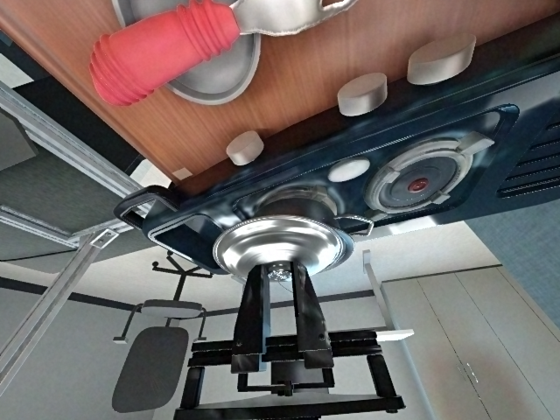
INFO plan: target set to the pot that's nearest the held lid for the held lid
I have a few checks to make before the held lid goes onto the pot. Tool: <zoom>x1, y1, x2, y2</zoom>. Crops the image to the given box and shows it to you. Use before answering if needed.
<zoom>90, 100, 380, 390</zoom>
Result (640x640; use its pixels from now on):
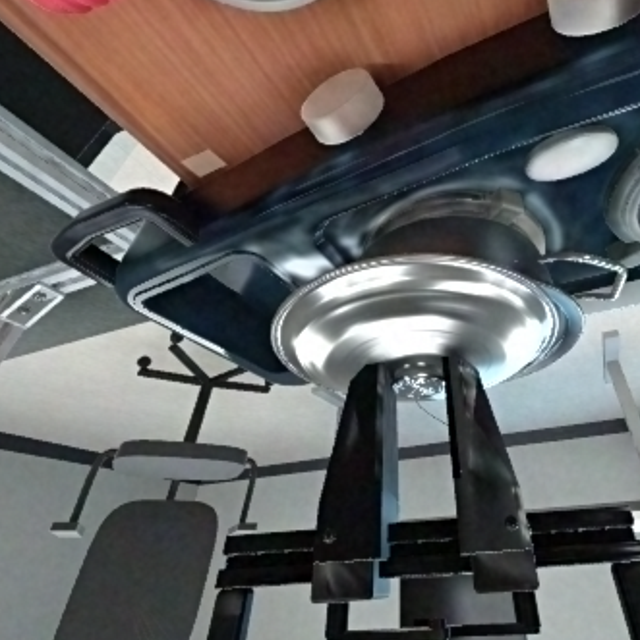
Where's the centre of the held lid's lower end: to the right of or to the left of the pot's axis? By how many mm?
left, 13.5 mm
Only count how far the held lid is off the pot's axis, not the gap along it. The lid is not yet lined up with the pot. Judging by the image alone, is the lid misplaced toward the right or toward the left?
Toward the left
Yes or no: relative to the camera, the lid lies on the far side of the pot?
No
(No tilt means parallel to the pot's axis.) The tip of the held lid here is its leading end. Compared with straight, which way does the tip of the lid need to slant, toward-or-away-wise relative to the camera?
Toward the camera
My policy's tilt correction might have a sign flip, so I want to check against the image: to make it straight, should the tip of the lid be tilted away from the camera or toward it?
The tip should be tilted toward the camera.
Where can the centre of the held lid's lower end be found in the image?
(416, 339)
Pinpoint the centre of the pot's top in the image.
(453, 345)
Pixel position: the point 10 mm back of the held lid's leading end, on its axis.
(417, 367)
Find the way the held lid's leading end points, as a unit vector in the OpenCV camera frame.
[-0.05, -0.73, 0.68]
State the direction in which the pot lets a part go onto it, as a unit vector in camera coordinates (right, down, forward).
[-0.04, -0.76, 0.64]
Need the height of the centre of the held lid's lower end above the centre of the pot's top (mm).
6.2 mm
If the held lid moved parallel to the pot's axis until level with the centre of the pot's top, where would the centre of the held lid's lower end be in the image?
(415, 323)
